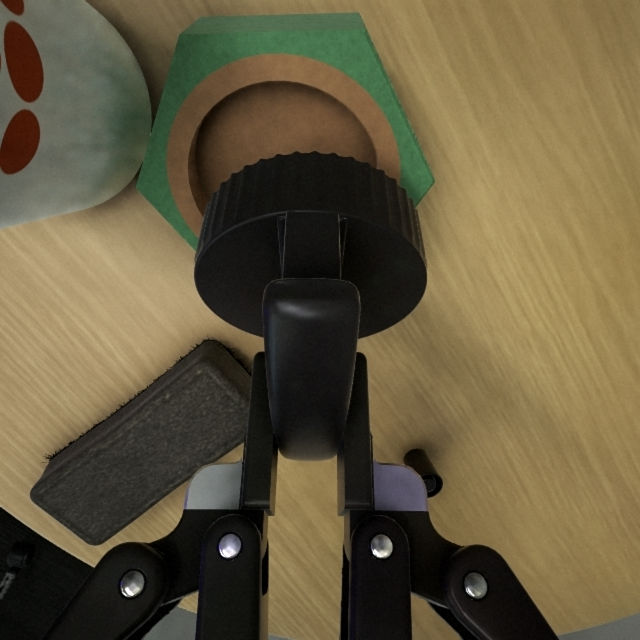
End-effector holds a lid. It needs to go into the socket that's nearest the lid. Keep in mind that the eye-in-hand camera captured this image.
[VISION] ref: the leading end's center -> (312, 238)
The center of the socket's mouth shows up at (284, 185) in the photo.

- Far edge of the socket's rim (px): (279, 263)
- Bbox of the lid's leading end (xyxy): [204, 150, 419, 296]
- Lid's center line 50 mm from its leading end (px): (309, 383)
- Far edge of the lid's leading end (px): (303, 296)
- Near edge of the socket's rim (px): (290, 81)
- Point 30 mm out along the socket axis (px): (278, 227)
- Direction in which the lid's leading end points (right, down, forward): [0.00, -0.86, 0.50]
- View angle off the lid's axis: 49°
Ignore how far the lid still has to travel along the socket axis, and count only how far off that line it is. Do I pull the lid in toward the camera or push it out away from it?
Pull it in toward the camera, 2.0 mm.
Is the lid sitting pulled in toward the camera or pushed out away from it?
Pushed out away from the camera, 2.0 mm.
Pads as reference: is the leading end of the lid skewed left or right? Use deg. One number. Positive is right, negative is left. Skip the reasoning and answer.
0
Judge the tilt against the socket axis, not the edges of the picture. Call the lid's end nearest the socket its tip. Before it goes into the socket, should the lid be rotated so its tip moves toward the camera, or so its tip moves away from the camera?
It should be rotated so its tip moves away from the camera.
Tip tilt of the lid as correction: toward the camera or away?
As correction, the tip should be tilted 18° away from the camera.
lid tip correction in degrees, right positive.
2
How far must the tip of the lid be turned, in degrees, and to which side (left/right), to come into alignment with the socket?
2 degrees, right
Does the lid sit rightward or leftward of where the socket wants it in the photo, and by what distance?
Rightward, 11.0 mm
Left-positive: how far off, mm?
-11.0 mm
